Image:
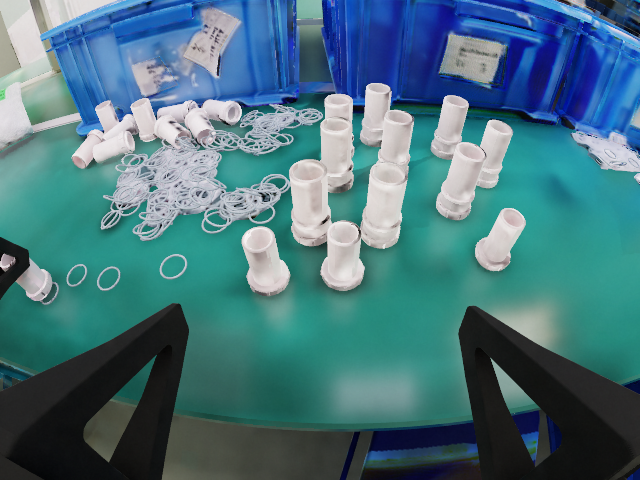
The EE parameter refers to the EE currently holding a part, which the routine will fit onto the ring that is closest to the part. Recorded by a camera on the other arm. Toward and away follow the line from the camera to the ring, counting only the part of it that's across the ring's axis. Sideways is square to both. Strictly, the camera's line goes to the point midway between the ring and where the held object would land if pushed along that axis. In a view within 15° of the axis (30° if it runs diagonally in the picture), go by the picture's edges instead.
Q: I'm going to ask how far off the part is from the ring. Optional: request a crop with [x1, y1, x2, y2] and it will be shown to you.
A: [0, 240, 100, 340]
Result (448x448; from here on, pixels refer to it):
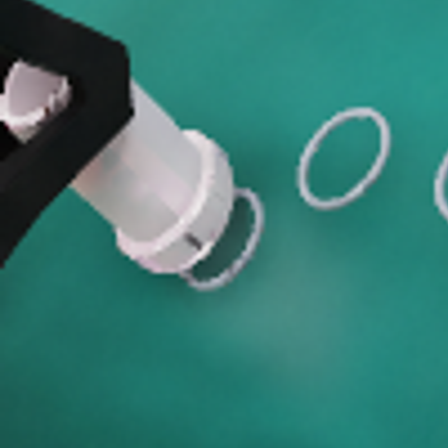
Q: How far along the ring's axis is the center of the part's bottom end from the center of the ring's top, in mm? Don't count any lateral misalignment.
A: 2 mm
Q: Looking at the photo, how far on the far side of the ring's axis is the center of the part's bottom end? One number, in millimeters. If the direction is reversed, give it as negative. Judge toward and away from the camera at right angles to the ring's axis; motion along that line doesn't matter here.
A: 9
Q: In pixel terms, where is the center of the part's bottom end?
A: (191, 218)
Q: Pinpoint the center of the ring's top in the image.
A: (218, 236)
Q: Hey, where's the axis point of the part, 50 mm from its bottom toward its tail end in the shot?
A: (41, 73)
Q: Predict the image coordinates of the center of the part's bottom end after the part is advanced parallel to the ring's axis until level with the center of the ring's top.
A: (197, 223)
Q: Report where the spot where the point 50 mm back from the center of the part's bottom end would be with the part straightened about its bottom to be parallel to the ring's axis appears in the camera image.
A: (44, 71)
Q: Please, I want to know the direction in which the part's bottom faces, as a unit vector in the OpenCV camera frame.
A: [0.04, 0.62, 0.78]
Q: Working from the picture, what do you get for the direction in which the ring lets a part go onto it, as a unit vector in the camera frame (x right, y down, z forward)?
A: [0.03, 0.63, 0.78]
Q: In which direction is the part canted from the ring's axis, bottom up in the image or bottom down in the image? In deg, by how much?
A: up, 1 degree
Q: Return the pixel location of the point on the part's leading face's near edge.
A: (218, 243)
